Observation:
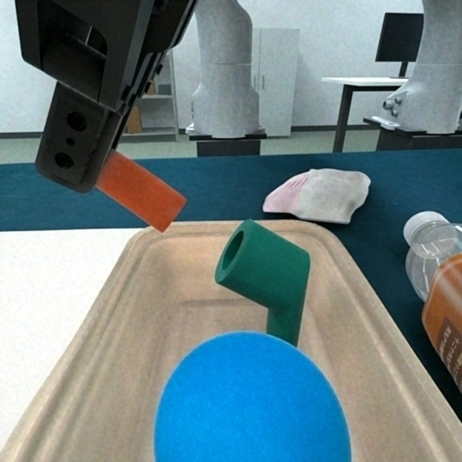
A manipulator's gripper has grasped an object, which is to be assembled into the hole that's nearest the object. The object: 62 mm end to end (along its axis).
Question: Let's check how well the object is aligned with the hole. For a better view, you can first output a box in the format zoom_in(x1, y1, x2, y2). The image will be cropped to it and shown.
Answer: zoom_in(60, 130, 270, 340)
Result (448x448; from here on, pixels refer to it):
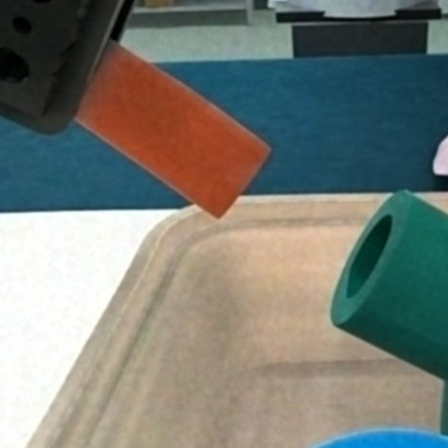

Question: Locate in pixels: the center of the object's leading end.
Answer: (246, 184)

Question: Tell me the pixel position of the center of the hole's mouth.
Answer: (367, 256)

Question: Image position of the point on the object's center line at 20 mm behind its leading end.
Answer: (165, 129)

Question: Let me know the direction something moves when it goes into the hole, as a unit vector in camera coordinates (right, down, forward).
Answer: [0.86, 0.47, 0.21]

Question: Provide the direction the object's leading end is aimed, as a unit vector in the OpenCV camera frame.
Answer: [0.80, 0.56, 0.22]

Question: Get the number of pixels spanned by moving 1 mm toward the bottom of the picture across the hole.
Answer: 4.5

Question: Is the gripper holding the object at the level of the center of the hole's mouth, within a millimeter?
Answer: No

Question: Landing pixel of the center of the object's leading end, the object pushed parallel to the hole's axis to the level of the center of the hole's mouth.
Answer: (369, 250)

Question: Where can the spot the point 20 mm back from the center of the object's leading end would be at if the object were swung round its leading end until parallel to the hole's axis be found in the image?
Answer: (160, 139)

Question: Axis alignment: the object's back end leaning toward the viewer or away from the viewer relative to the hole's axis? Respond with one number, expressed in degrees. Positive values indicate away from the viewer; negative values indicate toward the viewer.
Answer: -1.0

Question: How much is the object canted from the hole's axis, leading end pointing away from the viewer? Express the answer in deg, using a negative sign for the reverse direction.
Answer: 1.0

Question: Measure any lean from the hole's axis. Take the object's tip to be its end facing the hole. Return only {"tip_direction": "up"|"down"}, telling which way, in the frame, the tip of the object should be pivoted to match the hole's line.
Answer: {"tip_direction": "up"}

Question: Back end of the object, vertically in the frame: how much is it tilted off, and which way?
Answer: 6.6°, up
